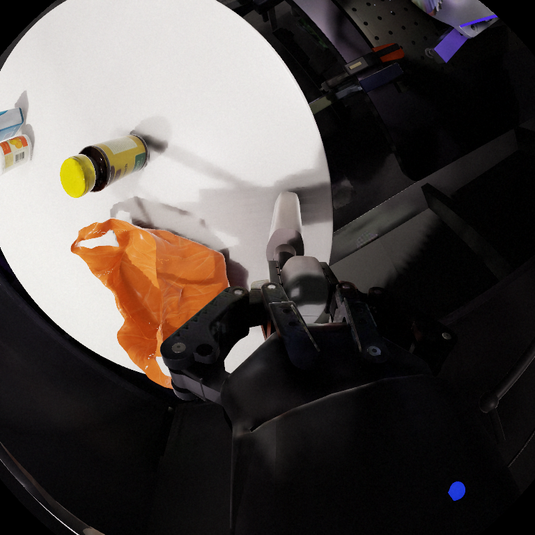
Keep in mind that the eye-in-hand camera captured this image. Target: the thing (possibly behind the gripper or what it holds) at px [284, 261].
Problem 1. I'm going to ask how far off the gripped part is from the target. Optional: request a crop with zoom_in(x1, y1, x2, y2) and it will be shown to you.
zoom_in(230, 220, 330, 320)
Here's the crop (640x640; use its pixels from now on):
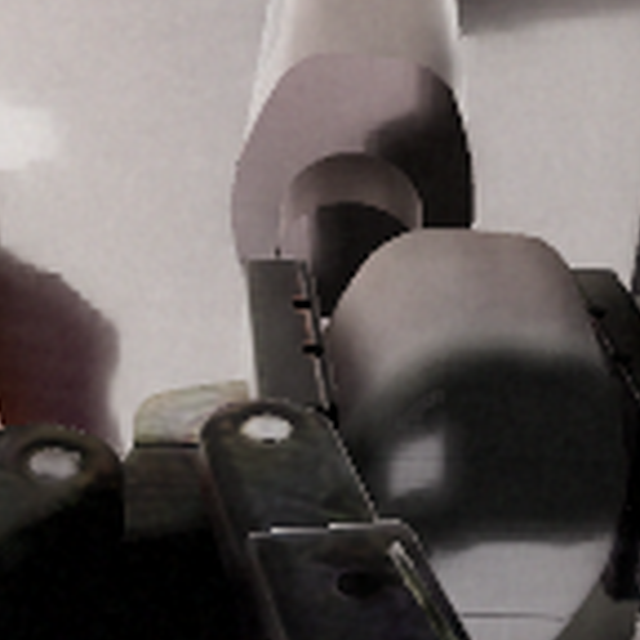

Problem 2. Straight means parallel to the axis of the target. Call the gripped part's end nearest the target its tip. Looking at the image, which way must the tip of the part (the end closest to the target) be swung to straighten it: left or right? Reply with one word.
right

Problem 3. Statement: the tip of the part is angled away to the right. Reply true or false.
false
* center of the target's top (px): (349, 265)
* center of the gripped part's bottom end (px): (442, 408)
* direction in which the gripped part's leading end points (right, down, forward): [-0.03, -0.57, 0.82]
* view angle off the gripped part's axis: 40°
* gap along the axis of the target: 25.5 mm
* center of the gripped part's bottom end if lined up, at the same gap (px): (339, 399)
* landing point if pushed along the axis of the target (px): (439, 273)
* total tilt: 8°
